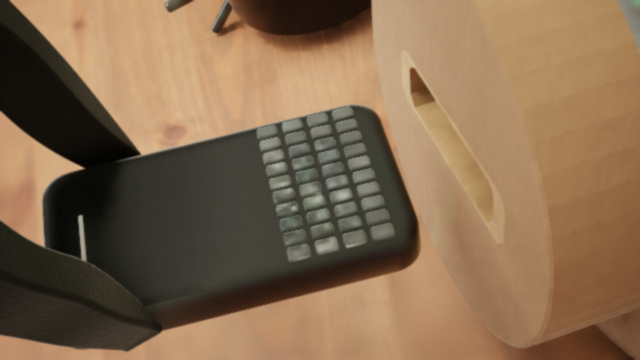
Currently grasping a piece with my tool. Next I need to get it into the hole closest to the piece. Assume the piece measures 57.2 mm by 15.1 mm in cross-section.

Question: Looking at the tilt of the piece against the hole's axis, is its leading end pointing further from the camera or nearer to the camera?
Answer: nearer

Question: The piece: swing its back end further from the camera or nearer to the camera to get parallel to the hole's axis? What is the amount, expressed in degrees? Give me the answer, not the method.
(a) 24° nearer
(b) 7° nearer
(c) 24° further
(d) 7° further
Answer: b

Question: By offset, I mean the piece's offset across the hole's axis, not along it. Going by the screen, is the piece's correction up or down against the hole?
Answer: The correction is up on the screen.

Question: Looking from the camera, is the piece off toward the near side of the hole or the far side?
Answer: Near side

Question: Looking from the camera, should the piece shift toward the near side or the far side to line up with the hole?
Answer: Far side

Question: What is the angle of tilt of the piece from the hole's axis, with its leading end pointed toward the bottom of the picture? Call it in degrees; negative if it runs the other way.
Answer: 4

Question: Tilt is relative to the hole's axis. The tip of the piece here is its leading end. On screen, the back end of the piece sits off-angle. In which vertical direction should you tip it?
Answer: Down

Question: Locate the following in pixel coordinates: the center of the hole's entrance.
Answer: [449, 141]

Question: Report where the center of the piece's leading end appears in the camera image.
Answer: [400, 177]

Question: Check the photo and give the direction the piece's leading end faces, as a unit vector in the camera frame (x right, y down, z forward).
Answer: [0.97, -0.24, 0.05]

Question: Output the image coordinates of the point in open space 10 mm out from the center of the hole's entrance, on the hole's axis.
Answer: [417, 151]

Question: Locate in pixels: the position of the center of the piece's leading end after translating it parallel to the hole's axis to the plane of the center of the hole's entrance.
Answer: [464, 156]

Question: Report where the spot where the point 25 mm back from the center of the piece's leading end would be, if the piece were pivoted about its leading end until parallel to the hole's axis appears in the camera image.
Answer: [316, 203]
